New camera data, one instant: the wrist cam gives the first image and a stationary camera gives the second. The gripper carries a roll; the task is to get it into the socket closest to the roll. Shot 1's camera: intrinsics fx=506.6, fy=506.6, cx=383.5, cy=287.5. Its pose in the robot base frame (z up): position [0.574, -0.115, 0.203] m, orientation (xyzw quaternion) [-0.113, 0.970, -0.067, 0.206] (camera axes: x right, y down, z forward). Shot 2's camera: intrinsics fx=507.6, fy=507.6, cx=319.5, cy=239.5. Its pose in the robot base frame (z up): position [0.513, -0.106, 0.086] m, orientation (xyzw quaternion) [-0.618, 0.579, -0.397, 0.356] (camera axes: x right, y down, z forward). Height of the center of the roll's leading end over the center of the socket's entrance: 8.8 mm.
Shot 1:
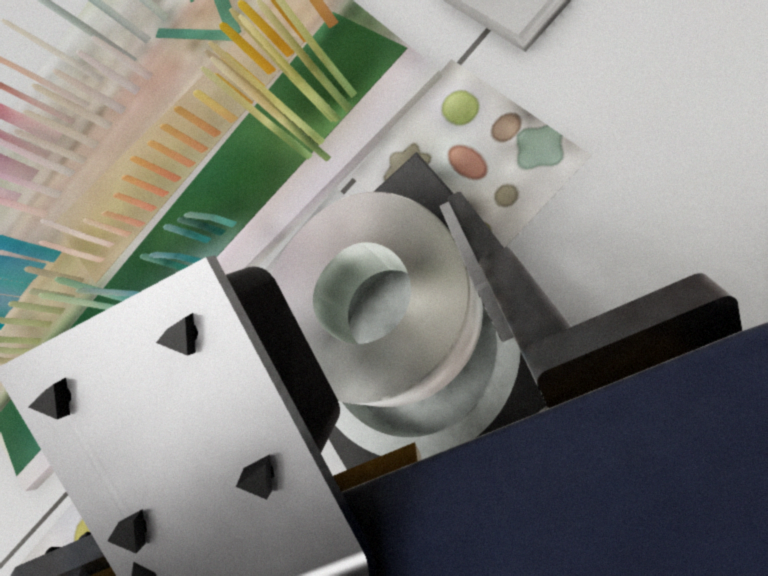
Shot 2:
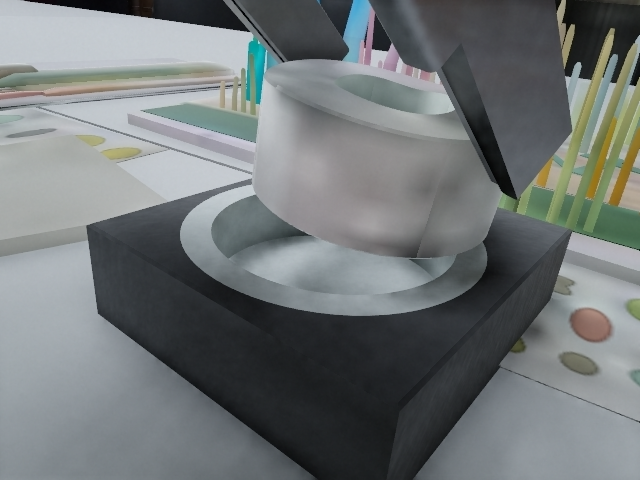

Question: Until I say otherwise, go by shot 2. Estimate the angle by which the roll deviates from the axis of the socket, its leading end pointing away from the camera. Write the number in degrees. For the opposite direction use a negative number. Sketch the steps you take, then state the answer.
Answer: If it were straight, the roll would be seen about 70° from end-on
It's seen about 67° from end-on
Its rear end leans 70 - 67 = 3° towards the camera, so its leading end points away from the camera
Answer: 3
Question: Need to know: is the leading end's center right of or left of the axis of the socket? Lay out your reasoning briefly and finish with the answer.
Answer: Leading end at (370,196), socket at (334,230)
Gap along the axis ≈ 8.8 mm
Pushed straight in, it lands at (366,225)
Its miss has a component of 31.1 px right
Scale that way ≈ 3.56 px/mm
Offset = 31.1 / 3.56 = 8.7 mm
Answer: right
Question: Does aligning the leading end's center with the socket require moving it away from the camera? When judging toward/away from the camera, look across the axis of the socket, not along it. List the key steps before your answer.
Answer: Shot 2: leading end at (370,196), socket at (334,230)
Shot 1: leading end at (389,312), socket at (404,342)
Let g be the gap along the axis, d the offset away from shot 2's camera, and s the offset to the right in shot 2
s ≈ 8.7 mm
In shot 2 it looks 10.3 mm out along the axis: 0.91 g + 0.41 d - 0.01 s = 10.3
In shot 1 it looks 7.7 mm out along the axis: 0.36 g + 0.93 d - 0.11 s = 7.7
Solving: g = 8.7 mm, d = 5.9 mm
Answer: no
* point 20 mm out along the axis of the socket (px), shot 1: (384,338)
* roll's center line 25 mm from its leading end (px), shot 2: (391,107)
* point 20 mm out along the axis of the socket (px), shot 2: (341,160)
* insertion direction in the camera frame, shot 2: [-0.08, 0.90, 0.43]
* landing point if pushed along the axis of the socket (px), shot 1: (398,315)
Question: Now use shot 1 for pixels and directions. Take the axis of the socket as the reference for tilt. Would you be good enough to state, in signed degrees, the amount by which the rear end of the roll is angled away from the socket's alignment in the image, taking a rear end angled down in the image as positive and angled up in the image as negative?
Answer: -5°
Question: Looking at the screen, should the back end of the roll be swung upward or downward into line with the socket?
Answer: downward
